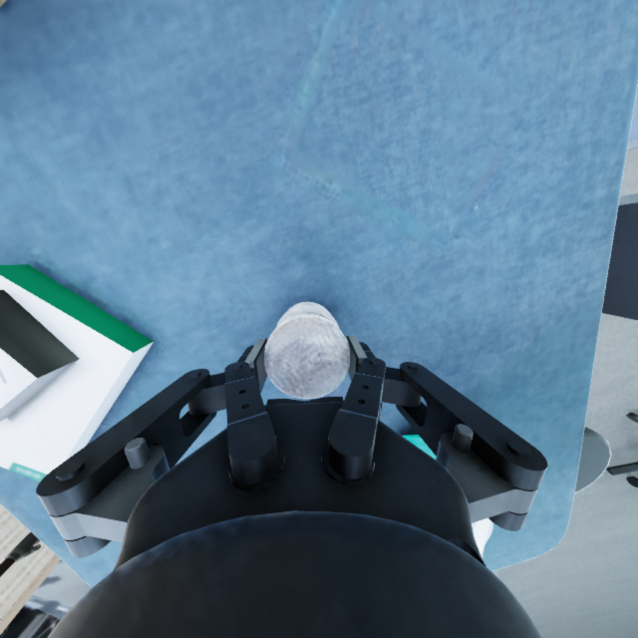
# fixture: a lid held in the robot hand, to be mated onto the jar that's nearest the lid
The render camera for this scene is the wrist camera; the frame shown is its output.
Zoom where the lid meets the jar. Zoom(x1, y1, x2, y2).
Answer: zoom(260, 290, 390, 420)
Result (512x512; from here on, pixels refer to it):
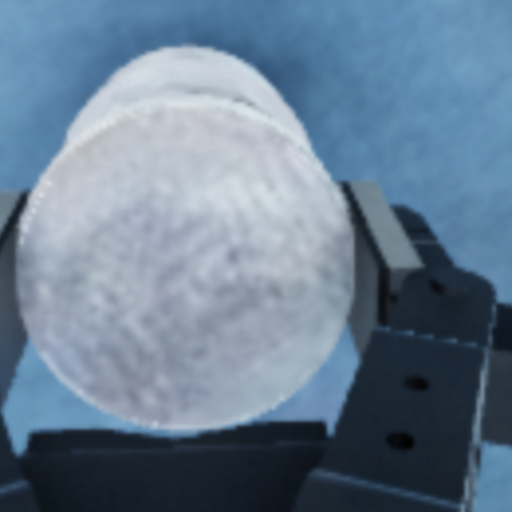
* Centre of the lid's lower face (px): [187, 251]
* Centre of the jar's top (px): [187, 201]
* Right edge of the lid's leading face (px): [345, 253]
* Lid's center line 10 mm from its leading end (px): [186, 271]
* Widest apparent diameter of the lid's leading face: 319 px
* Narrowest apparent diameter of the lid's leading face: 303 px
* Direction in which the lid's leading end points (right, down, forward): [-0.04, -0.17, 0.98]
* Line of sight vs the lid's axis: 19.2°
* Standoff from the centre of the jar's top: 21 mm
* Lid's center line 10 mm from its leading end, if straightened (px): [187, 278]
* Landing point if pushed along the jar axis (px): [188, 202]
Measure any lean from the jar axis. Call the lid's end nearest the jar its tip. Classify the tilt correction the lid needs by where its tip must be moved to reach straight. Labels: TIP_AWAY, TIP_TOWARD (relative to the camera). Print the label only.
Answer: TIP_TOWARD
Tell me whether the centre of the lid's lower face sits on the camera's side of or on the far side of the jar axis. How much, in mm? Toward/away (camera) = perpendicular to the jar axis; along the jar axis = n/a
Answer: 0 mm
